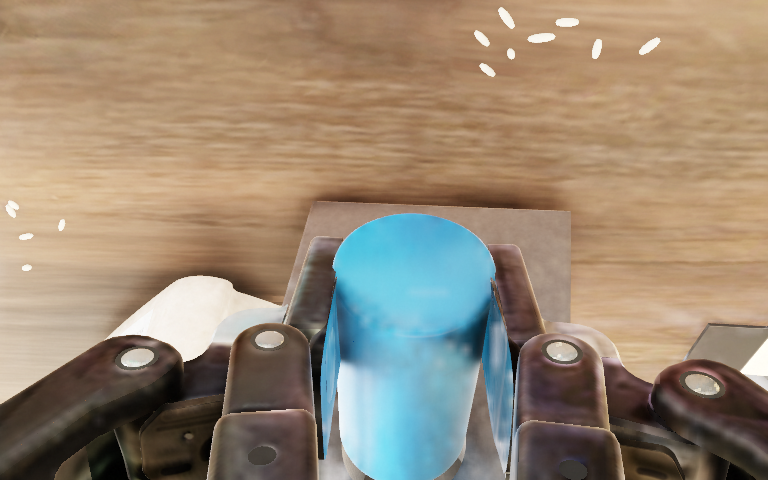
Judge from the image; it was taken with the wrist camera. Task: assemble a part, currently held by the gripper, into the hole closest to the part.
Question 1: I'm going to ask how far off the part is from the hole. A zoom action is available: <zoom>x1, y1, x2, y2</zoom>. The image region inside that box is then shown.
<zoom>280, 190, 570, 480</zoom>
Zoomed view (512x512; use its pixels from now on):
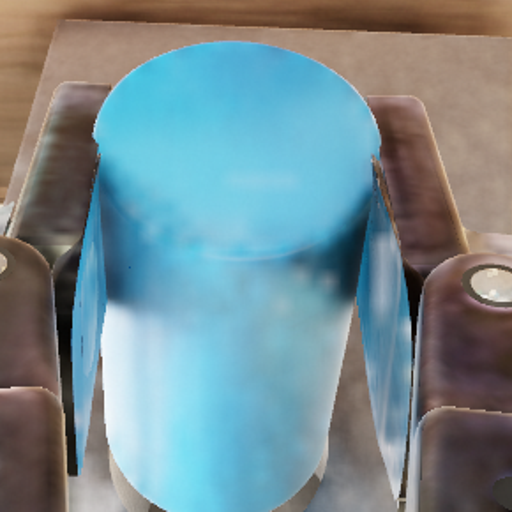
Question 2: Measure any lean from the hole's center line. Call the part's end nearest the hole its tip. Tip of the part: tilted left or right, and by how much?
Left by 9°
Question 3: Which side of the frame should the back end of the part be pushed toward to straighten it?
Left
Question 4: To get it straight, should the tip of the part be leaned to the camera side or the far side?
Lean it 3° to the far side.
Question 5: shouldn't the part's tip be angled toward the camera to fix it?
no
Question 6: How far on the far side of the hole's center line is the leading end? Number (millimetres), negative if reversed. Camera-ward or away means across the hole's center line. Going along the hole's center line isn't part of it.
-2
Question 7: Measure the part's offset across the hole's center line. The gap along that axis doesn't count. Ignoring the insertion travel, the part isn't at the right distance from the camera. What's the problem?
It's too close to the camera.
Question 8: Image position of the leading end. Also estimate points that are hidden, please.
[216, 420]
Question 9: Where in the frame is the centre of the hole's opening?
[218, 443]
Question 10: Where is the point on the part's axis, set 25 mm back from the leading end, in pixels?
[225, 319]
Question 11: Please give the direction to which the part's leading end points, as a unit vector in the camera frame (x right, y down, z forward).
[-0.02, 0.69, 0.73]
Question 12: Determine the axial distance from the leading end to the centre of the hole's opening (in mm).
12
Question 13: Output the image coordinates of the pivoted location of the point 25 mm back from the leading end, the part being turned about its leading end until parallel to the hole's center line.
[195, 333]
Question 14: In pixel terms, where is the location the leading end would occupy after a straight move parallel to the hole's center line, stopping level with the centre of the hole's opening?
[225, 455]
